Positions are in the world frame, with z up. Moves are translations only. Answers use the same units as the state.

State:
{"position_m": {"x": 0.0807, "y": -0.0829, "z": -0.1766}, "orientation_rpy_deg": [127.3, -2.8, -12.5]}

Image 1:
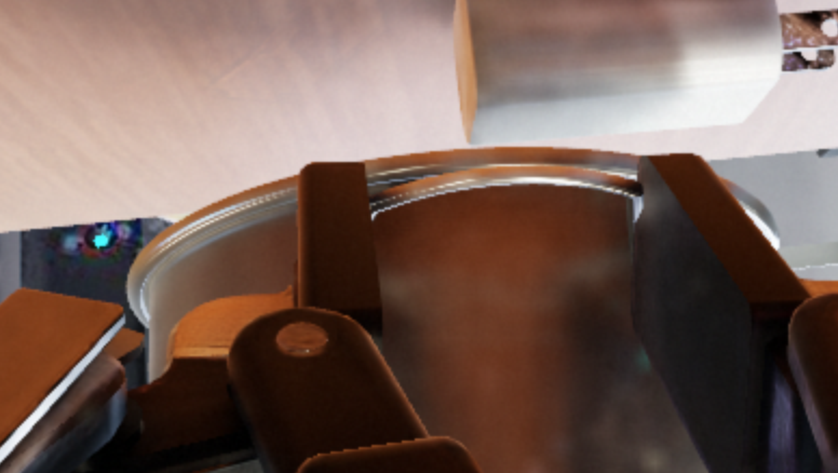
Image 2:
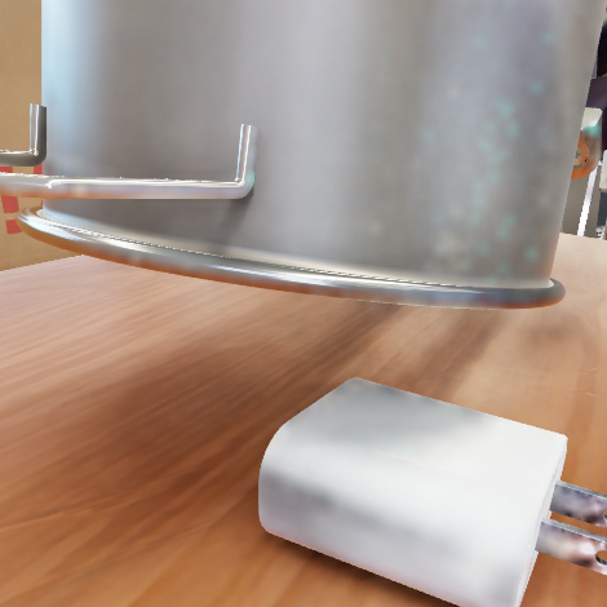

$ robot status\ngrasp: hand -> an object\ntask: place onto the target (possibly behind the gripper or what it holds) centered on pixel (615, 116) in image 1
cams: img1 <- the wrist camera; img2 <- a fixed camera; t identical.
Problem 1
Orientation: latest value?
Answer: [127.3, -2.8, -12.5]

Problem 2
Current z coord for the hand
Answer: -0.1766 m
